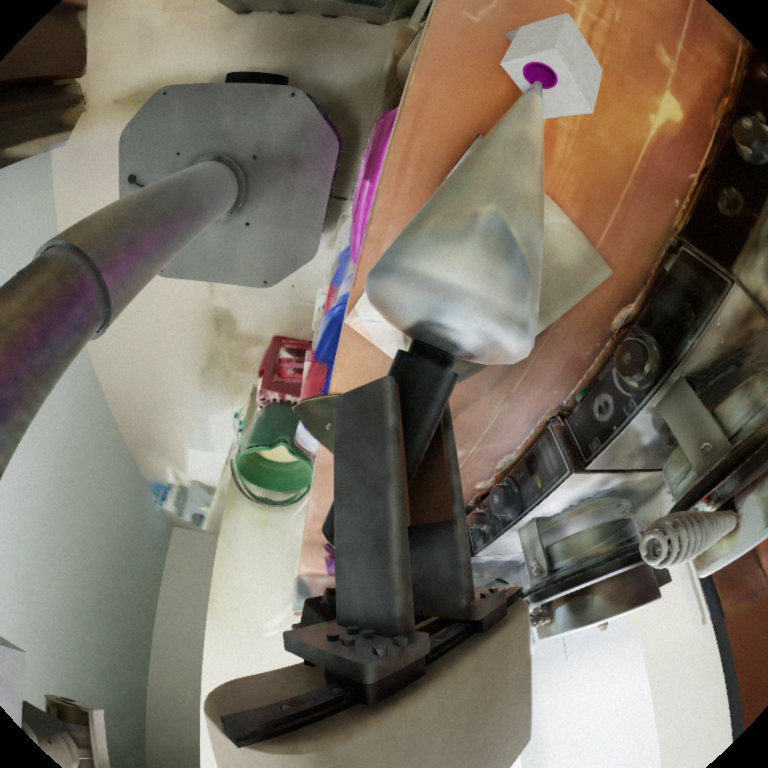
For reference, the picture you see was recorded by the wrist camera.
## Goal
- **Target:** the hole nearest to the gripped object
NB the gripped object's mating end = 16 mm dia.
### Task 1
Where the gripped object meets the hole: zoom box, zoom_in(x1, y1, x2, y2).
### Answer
zoom_in(470, 30, 600, 160)
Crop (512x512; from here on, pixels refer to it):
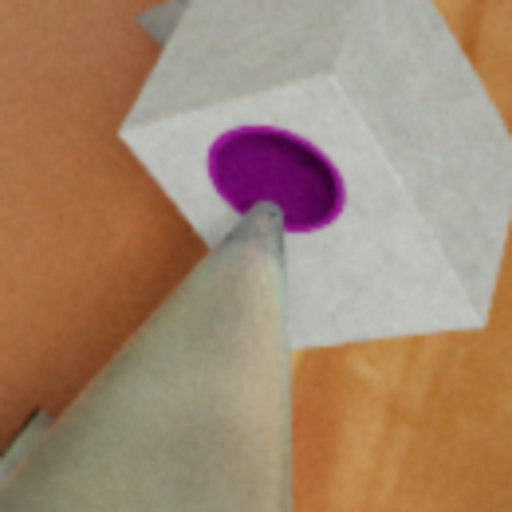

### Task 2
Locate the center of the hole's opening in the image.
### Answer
(275, 180)

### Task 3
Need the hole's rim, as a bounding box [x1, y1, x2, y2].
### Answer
[215, 132, 337, 226]

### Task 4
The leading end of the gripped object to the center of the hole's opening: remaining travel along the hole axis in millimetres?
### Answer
8.8 mm

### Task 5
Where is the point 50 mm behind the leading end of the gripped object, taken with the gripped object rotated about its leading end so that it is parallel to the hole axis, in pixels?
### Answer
(174, 434)

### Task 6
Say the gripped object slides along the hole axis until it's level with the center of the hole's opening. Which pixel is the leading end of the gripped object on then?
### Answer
(283, 172)

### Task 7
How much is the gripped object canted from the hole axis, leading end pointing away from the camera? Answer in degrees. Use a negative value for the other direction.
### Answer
1

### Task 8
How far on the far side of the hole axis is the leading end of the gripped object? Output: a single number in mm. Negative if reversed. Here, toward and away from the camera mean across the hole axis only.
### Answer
-2.0

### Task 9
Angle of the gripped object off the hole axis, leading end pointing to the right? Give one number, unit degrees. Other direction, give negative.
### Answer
-1
